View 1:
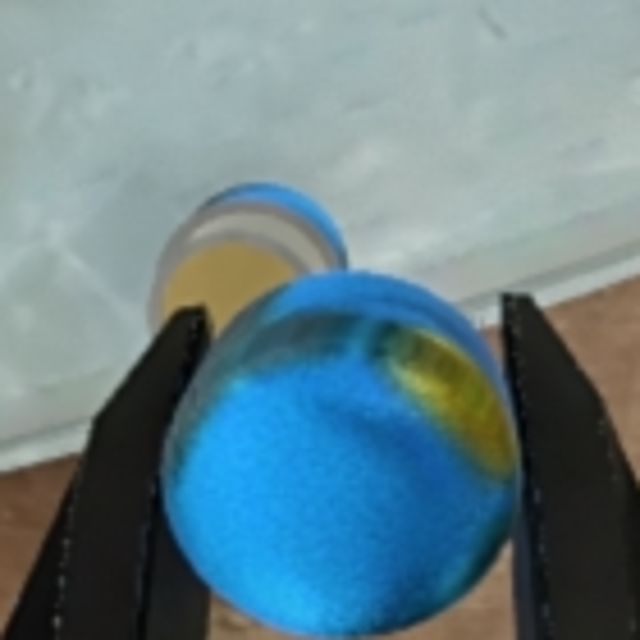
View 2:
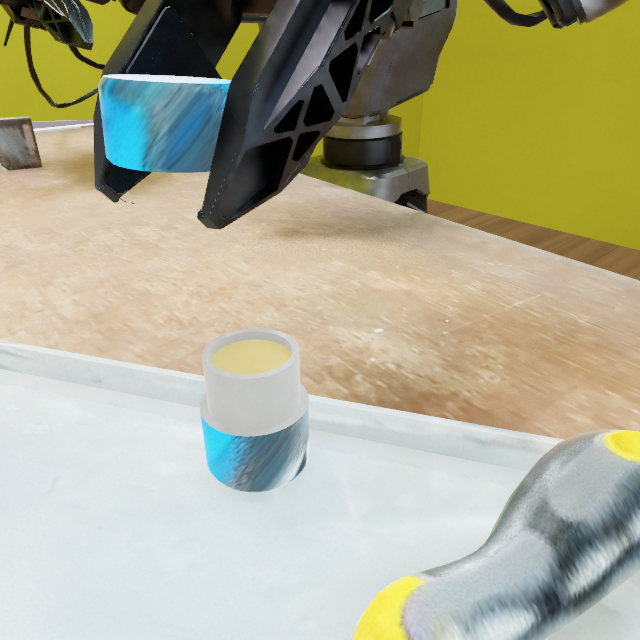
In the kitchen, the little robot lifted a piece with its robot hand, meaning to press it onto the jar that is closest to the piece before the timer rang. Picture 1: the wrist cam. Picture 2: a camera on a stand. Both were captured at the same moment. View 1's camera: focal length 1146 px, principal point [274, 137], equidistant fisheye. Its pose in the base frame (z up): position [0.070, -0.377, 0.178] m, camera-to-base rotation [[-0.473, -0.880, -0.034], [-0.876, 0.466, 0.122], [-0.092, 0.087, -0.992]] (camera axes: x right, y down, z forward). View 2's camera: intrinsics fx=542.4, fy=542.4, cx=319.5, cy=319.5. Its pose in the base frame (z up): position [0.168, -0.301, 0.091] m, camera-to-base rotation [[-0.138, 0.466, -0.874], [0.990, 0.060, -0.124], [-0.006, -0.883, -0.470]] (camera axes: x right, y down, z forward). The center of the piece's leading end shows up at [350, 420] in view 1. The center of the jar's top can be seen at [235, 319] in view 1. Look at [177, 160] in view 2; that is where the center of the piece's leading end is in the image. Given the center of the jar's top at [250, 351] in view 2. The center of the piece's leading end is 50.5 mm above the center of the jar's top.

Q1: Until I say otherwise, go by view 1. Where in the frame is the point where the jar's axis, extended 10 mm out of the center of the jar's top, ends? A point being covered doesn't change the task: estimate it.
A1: [226, 336]
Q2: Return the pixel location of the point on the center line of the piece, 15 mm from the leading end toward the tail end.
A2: [341, 481]
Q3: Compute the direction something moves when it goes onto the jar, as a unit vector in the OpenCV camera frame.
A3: [0.09, -0.09, 0.99]
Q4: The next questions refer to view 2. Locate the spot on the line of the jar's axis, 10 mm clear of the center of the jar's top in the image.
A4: [248, 319]
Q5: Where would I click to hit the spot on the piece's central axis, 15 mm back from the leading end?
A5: [173, 95]
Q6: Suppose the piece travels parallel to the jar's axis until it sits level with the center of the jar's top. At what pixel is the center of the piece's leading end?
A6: [199, 335]
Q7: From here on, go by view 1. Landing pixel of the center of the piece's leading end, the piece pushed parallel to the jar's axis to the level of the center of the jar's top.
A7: [360, 308]
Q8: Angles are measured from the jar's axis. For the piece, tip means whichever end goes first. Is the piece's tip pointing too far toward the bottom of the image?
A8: No
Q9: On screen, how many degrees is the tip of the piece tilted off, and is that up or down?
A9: 3.6°, up
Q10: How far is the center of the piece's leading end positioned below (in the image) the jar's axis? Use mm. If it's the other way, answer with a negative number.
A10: -2.1
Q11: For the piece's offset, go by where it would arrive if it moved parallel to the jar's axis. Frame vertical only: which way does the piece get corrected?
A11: Toward the bottom
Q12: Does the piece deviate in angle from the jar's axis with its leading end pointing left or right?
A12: Right
